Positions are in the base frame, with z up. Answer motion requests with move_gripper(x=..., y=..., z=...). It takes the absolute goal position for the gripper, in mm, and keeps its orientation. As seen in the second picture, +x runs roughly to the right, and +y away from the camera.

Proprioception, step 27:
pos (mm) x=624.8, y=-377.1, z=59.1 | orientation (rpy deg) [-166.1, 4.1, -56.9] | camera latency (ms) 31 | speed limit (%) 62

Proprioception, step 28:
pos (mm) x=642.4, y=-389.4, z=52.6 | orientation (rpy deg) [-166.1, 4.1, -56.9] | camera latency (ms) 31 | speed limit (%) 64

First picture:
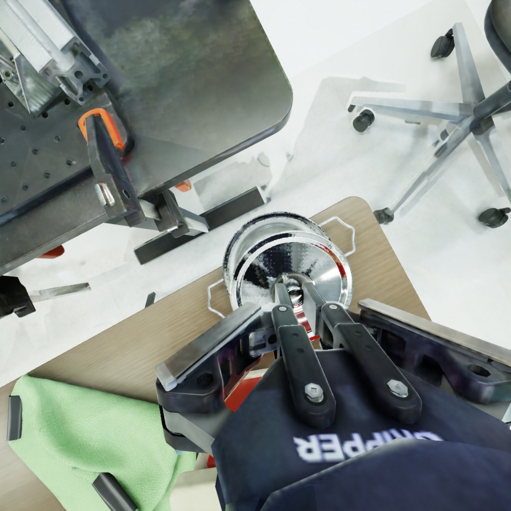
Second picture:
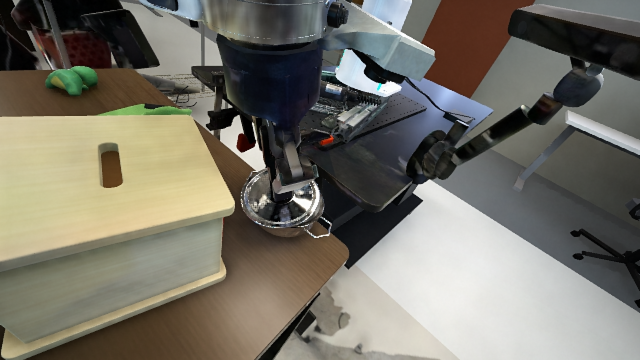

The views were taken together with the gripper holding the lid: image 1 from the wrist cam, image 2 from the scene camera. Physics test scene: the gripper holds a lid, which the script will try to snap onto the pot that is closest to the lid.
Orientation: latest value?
[-166.1, 4.1, -56.9]
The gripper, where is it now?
x=642.4, y=-389.4, z=52.6
